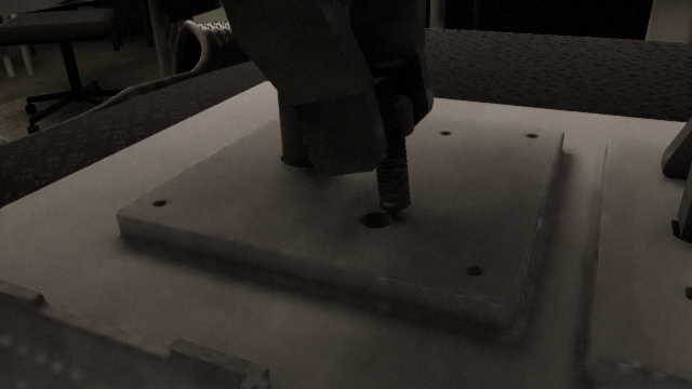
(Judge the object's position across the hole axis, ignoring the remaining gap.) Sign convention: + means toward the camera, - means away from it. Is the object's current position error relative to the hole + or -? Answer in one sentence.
The error is -.

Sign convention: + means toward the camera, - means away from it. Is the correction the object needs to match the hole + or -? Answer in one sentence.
The correction is +.

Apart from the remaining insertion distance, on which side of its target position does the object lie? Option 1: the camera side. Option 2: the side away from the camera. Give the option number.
2

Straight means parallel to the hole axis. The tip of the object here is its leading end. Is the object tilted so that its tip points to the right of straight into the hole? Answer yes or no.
yes

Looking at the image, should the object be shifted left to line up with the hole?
Yes

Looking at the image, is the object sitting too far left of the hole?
No

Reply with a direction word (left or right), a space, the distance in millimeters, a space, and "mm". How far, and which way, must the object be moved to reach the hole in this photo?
left 5.0 mm
